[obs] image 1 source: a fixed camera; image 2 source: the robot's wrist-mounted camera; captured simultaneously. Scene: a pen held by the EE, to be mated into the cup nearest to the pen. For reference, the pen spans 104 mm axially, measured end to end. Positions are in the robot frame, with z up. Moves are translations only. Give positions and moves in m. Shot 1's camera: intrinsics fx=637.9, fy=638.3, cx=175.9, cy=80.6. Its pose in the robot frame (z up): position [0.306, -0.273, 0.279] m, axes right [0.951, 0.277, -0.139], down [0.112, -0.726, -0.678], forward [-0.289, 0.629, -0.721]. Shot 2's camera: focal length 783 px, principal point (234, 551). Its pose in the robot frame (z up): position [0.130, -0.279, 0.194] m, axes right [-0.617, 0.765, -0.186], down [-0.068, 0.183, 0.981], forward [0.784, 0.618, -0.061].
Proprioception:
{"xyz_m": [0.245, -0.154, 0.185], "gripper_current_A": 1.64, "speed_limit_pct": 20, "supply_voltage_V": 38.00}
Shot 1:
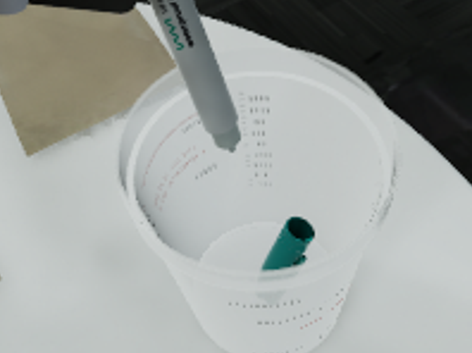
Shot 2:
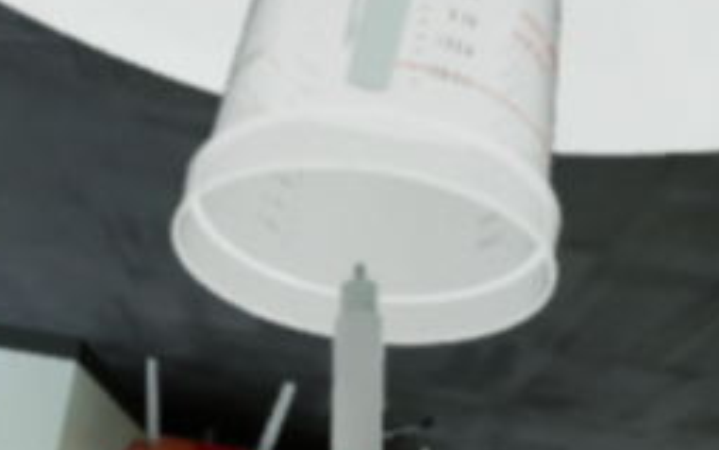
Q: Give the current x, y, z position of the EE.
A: [0.245, -0.154, 0.185]
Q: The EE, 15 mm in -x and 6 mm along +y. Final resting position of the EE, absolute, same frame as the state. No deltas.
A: [0.230, -0.148, 0.185]
